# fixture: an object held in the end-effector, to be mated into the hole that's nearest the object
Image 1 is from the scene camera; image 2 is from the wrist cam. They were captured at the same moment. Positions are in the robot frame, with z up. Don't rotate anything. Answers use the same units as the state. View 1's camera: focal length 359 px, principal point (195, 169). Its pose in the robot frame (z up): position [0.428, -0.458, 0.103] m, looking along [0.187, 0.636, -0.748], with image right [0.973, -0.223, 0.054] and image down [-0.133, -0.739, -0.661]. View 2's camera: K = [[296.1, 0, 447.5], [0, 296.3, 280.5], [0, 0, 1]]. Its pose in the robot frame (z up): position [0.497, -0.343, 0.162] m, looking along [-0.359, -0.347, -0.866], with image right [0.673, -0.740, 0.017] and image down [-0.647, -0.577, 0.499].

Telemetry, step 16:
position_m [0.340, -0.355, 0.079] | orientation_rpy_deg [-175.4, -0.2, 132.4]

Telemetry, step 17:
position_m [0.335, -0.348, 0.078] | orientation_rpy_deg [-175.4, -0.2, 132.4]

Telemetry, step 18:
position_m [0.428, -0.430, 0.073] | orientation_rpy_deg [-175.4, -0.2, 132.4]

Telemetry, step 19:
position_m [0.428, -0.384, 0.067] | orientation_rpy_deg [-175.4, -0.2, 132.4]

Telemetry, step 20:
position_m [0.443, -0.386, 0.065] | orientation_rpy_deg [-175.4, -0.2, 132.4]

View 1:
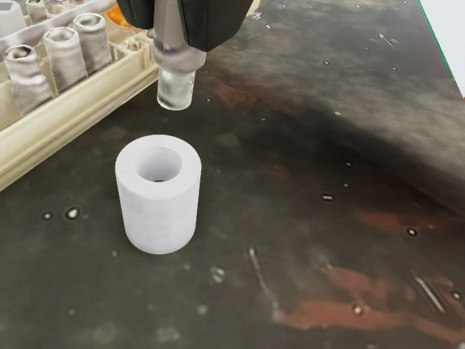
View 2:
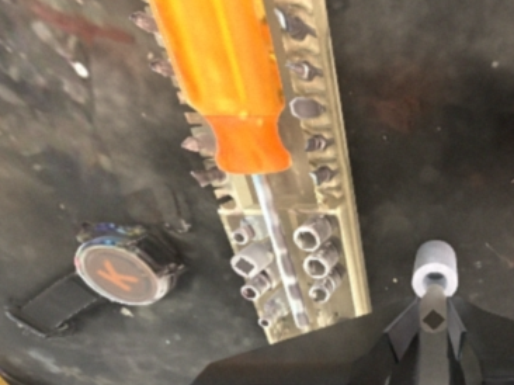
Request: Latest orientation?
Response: [-175.4, -0.2, 132.4]
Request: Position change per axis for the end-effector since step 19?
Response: [0.015, -0.002, -0.002]
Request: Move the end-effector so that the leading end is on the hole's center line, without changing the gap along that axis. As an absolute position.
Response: [0.438, -0.390, 0.065]
